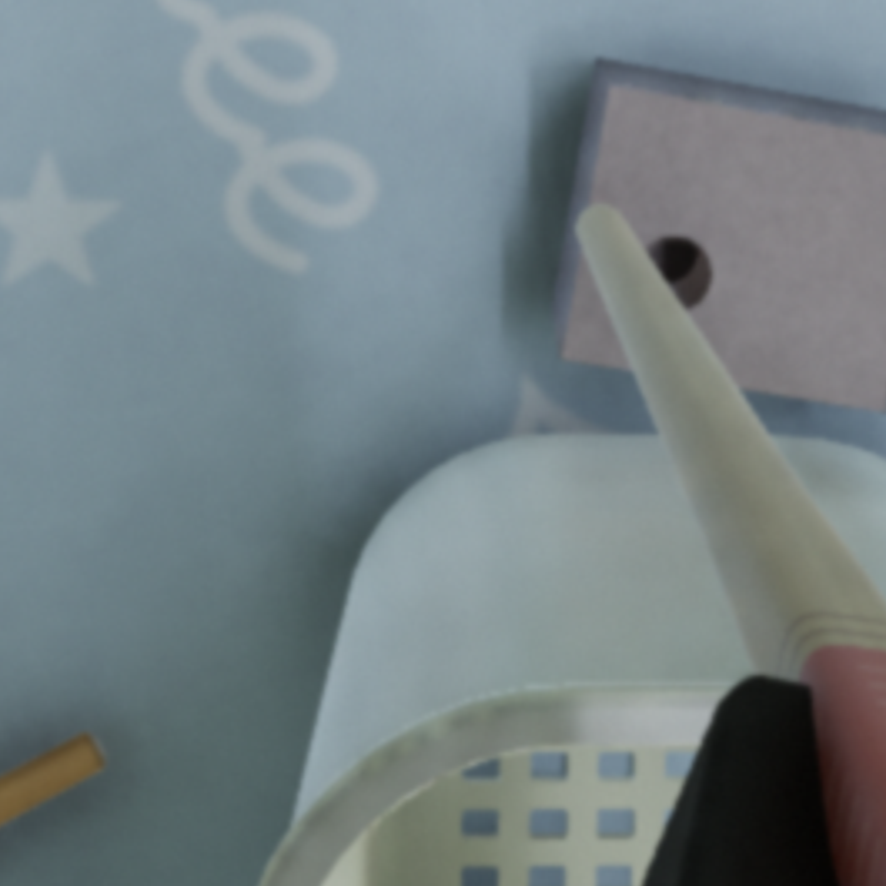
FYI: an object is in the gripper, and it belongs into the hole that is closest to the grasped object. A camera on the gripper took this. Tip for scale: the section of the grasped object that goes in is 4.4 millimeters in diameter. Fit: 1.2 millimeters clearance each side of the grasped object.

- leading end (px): [600, 227]
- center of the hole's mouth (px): [673, 274]
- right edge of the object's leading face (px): [625, 227]
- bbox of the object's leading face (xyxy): [575, 203, 625, 252]
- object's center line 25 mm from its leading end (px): [621, 267]
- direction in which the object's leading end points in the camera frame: [-0.18, -0.17, 0.97]
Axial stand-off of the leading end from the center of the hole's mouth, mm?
Can't tell exactly from nearly end-on: probably 0 to 26 mm. A side view would help.
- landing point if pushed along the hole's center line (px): [596, 214]
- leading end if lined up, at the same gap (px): [680, 290]
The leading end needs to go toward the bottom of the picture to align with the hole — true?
yes
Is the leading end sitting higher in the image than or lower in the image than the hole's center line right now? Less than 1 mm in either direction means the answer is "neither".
higher
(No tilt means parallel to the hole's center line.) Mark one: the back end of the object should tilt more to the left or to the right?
left
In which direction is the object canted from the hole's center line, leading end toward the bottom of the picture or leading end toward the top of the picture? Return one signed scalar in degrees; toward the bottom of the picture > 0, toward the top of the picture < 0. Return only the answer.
0
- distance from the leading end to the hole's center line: 9 mm
